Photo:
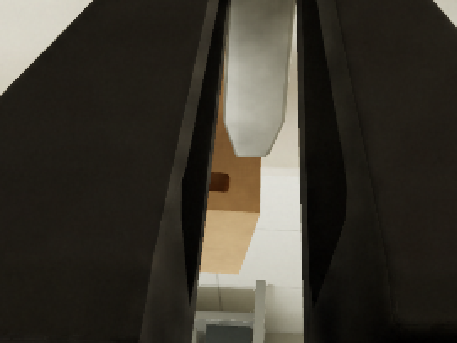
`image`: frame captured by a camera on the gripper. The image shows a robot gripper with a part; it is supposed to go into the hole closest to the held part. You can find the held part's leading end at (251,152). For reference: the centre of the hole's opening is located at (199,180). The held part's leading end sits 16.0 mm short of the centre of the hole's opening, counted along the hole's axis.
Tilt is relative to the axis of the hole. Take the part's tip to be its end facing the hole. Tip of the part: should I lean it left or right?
Left.
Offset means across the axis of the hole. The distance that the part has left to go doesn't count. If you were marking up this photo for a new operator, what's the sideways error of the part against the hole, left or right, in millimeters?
Right, 8.8 mm
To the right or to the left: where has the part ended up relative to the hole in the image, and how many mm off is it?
To the right, 8.8 mm
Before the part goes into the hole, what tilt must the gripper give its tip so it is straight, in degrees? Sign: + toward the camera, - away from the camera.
-10°
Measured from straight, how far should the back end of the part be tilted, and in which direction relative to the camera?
10°, toward the camera
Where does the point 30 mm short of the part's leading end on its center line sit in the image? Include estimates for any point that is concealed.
(258,43)
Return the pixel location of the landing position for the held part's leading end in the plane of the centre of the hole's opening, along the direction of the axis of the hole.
(241,187)
